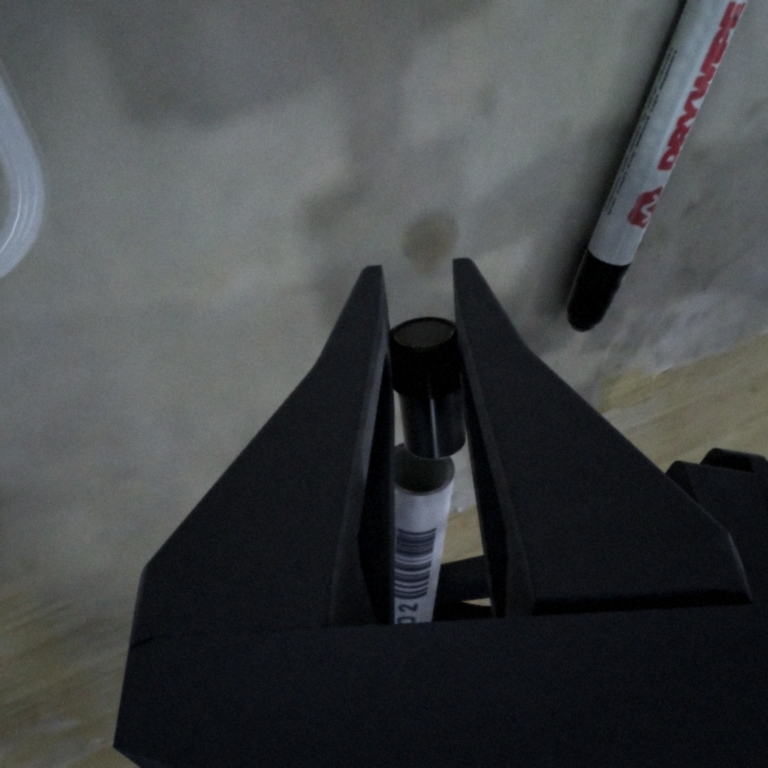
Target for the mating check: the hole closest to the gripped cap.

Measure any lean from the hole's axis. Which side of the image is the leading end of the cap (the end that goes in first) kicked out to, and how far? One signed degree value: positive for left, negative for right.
-10.7°
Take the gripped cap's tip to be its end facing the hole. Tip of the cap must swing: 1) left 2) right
1
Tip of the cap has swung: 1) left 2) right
2
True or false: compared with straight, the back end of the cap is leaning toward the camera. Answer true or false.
false
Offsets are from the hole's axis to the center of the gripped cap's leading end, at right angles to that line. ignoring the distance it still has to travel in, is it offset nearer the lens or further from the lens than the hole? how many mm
further from the lens, 2.3 mm
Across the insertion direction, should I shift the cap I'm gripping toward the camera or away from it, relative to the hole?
I should shift it toward the camera.
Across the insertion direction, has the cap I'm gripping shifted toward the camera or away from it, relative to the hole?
It has shifted away from the camera.
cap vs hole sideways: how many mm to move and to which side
2.6 mm, left
